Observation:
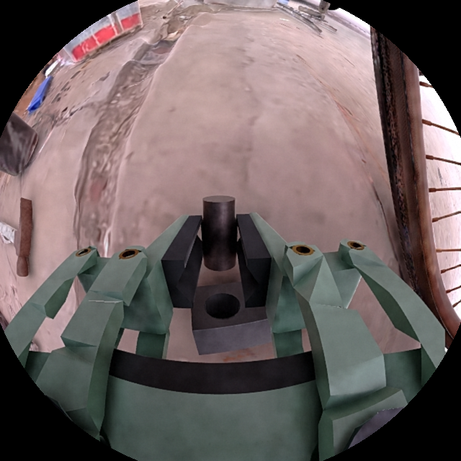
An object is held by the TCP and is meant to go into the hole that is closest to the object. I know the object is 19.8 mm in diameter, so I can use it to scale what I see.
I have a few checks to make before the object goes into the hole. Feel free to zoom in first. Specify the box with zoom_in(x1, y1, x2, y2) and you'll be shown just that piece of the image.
zoom_in(130, 180, 340, 390)
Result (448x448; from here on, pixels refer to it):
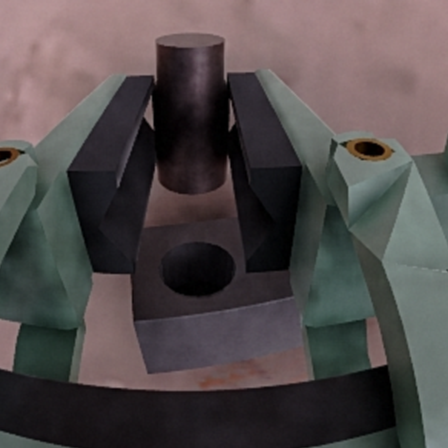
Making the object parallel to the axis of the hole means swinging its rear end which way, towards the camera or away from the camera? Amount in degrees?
away, 1.3°
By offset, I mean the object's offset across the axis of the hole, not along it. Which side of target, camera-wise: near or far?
Far.
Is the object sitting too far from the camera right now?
Yes
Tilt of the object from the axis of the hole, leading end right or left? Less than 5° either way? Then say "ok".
ok
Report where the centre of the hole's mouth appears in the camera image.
(197, 267)
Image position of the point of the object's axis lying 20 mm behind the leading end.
(191, 108)
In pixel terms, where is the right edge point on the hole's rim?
(235, 265)
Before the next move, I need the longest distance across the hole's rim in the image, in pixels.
77 px
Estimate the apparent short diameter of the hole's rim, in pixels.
54 px
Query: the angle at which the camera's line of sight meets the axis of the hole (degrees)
43.8°
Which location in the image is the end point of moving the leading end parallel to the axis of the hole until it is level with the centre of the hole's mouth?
(195, 245)
